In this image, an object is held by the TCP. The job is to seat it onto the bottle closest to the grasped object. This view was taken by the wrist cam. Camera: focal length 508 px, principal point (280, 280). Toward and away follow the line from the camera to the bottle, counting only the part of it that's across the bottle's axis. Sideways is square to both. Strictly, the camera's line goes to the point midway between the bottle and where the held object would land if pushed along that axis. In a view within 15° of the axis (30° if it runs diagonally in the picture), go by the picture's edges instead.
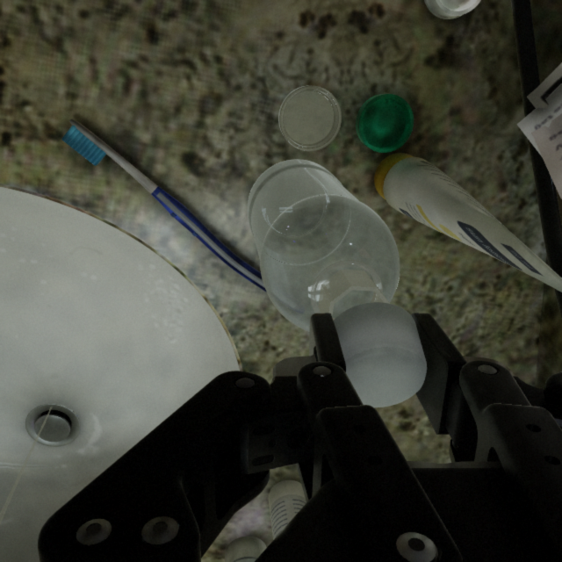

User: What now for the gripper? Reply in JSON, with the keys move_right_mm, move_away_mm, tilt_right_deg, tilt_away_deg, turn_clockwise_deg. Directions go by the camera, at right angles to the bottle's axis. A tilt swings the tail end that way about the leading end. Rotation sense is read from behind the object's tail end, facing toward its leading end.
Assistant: {"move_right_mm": -0.4, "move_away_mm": 0.3, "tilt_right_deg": 13, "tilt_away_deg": -13, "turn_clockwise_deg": 0}
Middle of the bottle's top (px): (359, 315)
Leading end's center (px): (371, 334)
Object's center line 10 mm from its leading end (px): (375, 358)
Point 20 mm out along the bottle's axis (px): (375, 344)
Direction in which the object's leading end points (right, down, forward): [-0.02, -0.64, 0.77]
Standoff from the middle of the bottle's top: 15 mm
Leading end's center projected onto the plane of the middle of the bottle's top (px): (359, 314)
